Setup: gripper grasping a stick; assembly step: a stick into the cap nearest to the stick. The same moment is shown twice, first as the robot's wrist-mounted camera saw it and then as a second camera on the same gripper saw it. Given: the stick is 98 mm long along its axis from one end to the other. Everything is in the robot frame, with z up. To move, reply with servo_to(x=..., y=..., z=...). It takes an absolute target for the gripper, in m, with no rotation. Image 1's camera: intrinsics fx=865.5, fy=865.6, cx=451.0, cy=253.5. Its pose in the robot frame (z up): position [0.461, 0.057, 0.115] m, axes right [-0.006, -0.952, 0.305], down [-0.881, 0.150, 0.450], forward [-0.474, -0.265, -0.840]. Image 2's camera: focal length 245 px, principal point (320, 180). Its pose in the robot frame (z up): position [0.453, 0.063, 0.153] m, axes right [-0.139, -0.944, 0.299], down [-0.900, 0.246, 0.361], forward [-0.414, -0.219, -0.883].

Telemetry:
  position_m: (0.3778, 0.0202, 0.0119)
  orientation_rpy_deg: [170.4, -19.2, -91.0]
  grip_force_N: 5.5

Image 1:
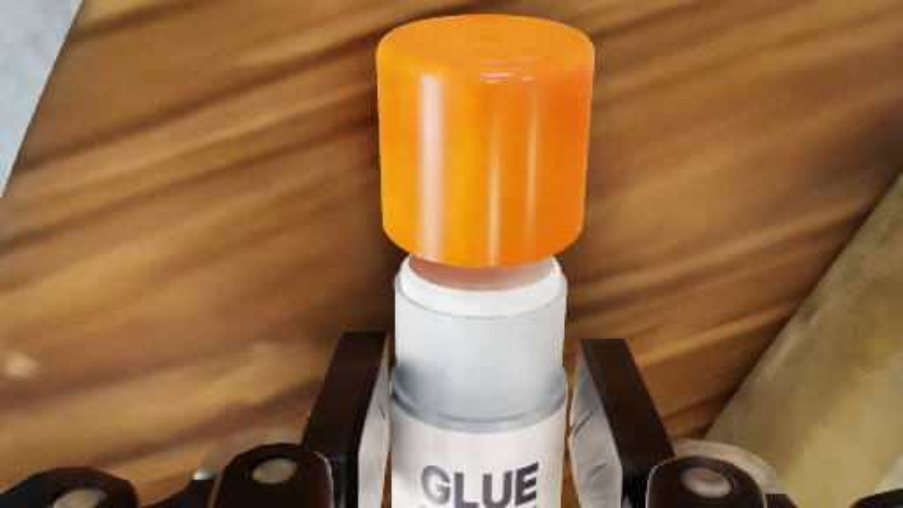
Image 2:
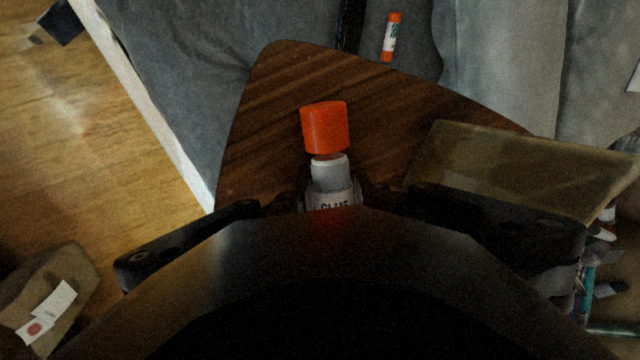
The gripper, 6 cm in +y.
servo_to(x=0.3778, y=0.0802, z=0.0119)

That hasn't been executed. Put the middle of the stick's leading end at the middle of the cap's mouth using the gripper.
servo_to(x=0.3840, y=0.0200, z=0.0120)

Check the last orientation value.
[170.4, -19.2, -91.0]
